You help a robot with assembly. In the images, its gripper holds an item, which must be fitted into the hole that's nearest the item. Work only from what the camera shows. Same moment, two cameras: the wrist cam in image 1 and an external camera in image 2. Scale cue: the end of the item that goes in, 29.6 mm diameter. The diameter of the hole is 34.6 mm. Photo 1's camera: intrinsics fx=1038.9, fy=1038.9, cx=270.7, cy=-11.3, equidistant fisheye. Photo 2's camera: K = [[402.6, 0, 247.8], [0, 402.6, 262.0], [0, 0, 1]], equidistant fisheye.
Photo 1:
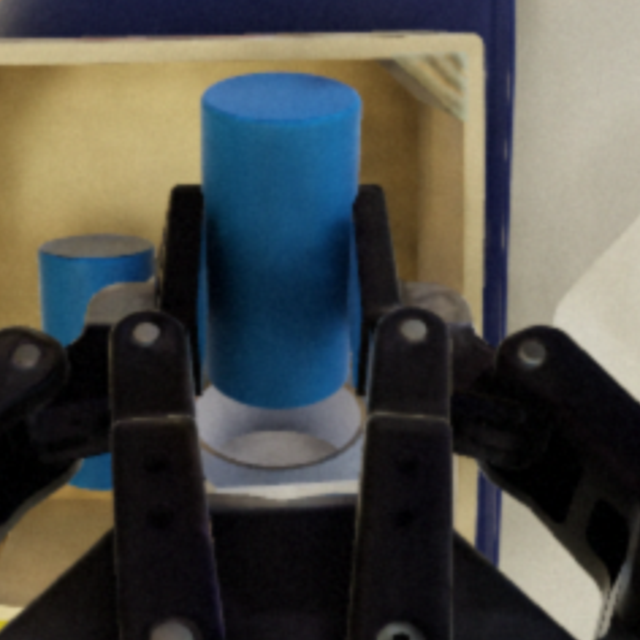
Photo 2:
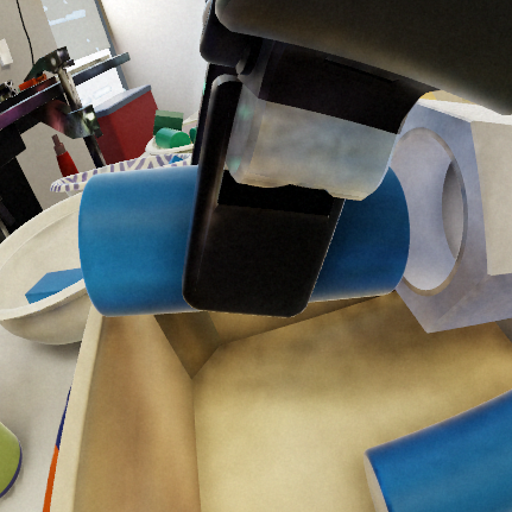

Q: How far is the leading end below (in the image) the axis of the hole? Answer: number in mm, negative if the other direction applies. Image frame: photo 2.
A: +3.0

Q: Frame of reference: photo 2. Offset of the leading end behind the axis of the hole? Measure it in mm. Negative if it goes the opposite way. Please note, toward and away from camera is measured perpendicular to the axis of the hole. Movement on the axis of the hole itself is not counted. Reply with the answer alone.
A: +1.9

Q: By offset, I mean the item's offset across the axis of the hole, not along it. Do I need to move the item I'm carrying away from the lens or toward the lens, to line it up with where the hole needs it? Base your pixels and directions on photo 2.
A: I need to move it toward the lens.
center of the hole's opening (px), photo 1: (276, 413)
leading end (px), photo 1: (277, 370)
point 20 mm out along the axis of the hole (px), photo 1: (276, 333)
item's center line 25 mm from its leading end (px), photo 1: (278, 264)
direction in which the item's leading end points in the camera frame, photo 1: [-0.01, 0.97, 0.22]
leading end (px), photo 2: (380, 227)
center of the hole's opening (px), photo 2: (418, 212)
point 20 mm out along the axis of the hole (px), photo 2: (334, 215)
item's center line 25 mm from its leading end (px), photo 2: (268, 233)
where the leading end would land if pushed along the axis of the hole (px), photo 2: (414, 225)
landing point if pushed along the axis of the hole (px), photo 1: (277, 403)
